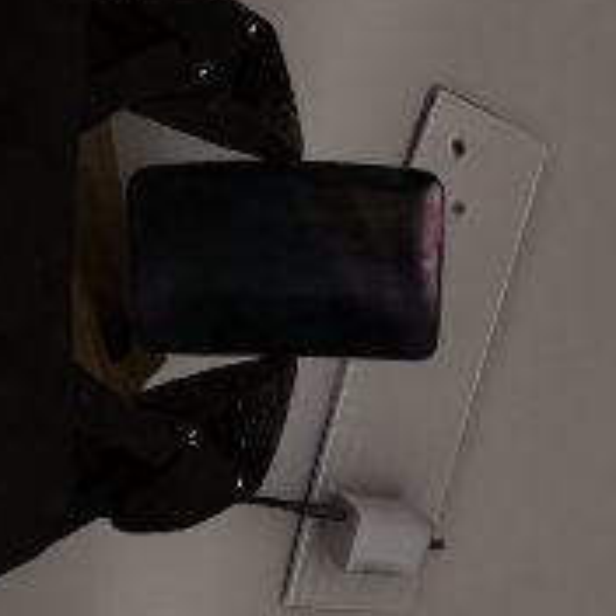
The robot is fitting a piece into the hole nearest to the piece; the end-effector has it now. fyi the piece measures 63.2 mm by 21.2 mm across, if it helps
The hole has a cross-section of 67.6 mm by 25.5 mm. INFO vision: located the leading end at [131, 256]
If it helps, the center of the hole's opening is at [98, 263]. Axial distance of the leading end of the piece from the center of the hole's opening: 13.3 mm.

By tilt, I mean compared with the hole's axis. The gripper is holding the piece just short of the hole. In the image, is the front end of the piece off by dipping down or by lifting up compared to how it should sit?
up

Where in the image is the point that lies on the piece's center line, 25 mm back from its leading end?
[200, 258]

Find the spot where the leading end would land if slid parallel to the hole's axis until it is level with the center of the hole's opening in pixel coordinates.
[98, 266]

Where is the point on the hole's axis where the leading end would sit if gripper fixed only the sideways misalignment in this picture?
[131, 254]
